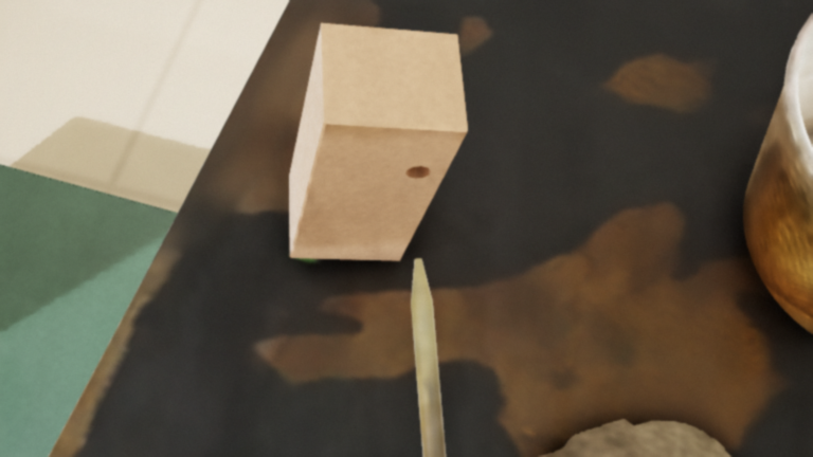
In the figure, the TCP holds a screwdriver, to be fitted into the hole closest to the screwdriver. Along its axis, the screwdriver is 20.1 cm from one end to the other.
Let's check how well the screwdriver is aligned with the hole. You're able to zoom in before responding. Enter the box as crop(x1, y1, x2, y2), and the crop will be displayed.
crop(260, 80, 540, 360)
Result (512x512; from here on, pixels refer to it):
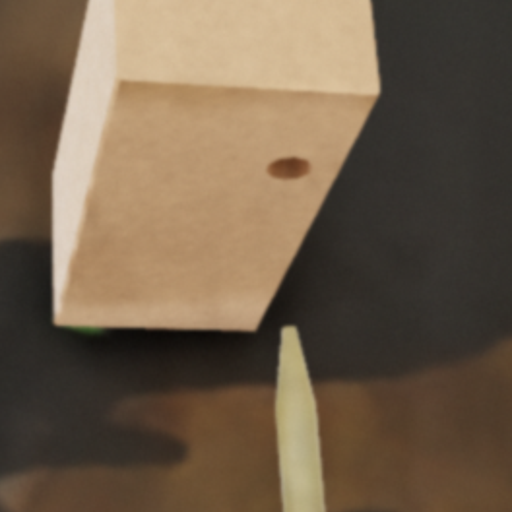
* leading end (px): [288, 327]
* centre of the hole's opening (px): [289, 168]
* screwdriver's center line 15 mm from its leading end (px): [298, 427]
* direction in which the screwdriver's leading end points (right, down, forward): [-0.09, -0.97, 0.21]
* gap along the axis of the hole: 30.2 mm
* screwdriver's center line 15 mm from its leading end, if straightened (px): [296, 422]
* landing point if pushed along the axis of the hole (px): [275, 151]

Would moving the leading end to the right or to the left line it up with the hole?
right

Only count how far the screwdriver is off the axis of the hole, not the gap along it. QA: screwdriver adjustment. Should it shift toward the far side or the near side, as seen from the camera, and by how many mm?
Far side, 5.9 mm

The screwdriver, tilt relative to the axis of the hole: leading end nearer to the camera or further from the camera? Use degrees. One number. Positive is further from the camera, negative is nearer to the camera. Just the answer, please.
-13

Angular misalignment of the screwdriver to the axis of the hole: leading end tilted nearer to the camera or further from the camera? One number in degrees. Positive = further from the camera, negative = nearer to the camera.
-13
